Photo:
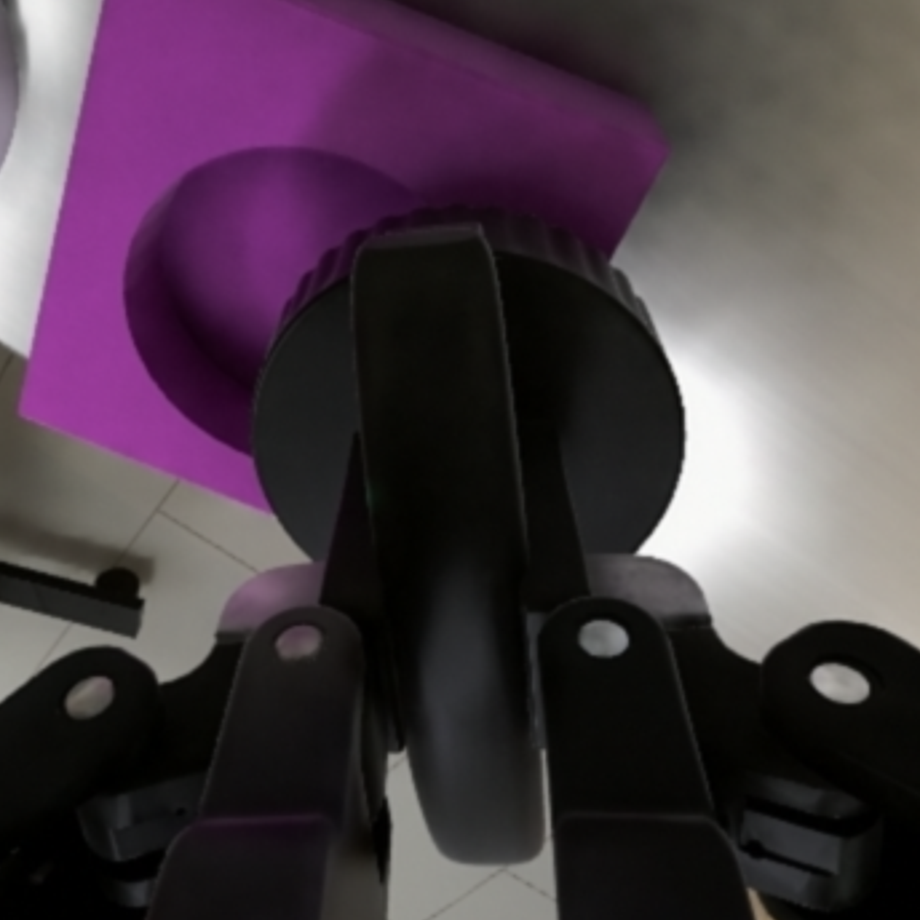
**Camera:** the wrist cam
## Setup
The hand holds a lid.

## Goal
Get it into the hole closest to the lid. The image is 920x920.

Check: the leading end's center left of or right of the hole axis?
Right
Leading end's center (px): (461, 386)
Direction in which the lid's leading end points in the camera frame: [0.09, -0.38, 0.92]
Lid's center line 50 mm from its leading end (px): (461, 576)
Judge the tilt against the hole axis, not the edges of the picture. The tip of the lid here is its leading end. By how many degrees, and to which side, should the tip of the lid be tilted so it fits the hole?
3° to the right
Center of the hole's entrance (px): (297, 321)
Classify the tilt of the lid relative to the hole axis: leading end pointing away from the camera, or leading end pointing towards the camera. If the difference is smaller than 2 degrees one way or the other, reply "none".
Away
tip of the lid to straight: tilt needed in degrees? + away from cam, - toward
-4°
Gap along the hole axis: 10.8 mm
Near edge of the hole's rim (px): (340, 152)
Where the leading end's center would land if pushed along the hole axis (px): (464, 356)
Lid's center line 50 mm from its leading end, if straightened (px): (436, 590)
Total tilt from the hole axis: 5 degrees
